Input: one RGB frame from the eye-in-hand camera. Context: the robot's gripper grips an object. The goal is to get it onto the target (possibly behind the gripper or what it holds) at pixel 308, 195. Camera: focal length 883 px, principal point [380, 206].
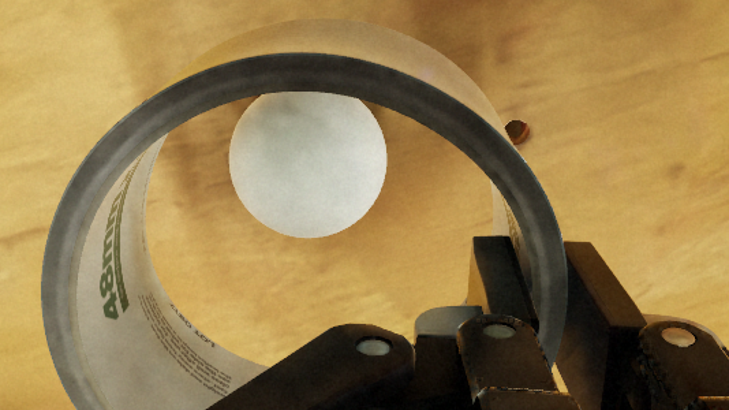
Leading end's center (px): [317, 217]
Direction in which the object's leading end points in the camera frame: [0.00, -0.31, 0.95]
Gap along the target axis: 9.9 mm
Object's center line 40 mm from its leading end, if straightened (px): [318, 323]
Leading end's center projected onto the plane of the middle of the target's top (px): [316, 196]
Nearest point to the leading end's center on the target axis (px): [308, 216]
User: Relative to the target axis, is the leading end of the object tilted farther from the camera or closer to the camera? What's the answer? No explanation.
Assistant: Farther
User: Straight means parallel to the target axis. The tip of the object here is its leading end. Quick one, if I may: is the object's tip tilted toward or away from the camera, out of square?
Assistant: Away
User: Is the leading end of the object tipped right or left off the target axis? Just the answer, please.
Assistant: Right
